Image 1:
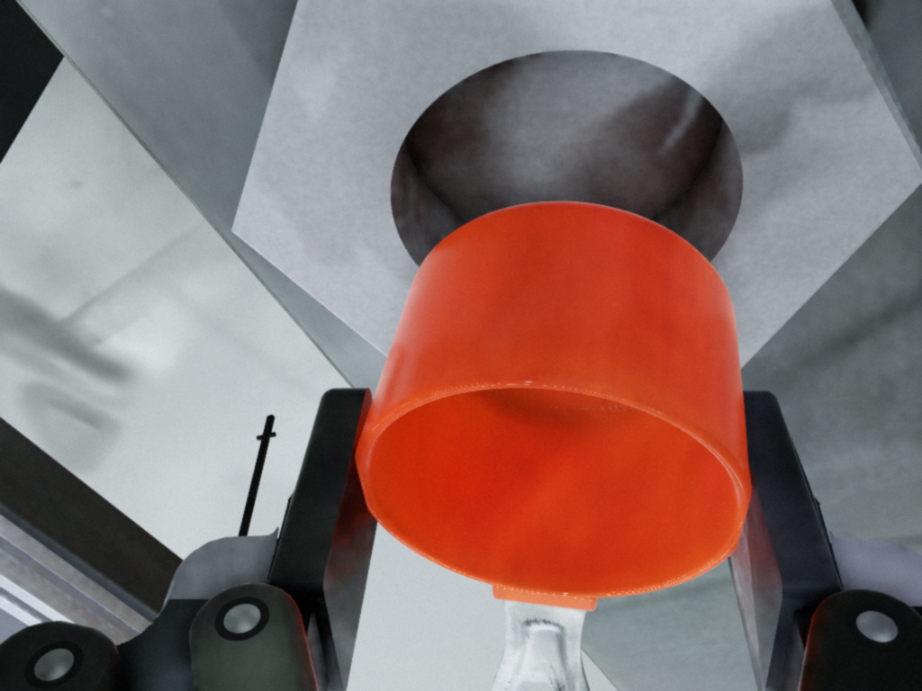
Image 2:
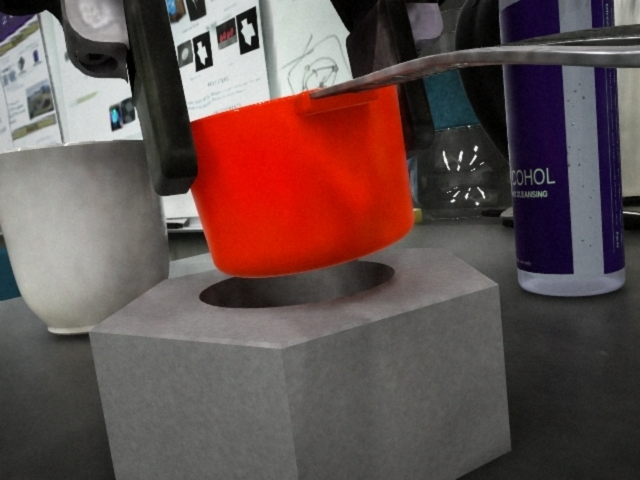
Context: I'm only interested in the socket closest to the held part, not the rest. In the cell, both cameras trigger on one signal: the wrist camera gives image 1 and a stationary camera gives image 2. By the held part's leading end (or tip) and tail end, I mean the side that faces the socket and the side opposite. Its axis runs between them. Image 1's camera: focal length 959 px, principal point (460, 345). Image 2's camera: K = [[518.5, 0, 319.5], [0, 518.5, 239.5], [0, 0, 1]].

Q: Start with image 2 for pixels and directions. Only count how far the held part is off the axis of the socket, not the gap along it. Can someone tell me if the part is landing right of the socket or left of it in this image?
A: It's landing right of it.
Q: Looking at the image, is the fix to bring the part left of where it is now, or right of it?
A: The fix is to bring it left.
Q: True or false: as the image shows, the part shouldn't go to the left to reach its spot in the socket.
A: False
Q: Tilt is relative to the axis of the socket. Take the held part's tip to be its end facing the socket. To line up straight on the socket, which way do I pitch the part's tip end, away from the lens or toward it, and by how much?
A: Toward the lens, 3°
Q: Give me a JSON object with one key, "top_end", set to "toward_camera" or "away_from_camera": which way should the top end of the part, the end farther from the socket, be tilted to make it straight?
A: {"top_end": "away_from_camera"}
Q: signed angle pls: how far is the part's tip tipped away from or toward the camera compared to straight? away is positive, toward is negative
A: +3°
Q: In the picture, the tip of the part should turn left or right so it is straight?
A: left
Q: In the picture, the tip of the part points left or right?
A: right
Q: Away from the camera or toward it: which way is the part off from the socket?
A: toward
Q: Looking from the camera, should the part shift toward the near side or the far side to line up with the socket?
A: Far side
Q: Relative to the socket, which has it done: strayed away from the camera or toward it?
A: toward
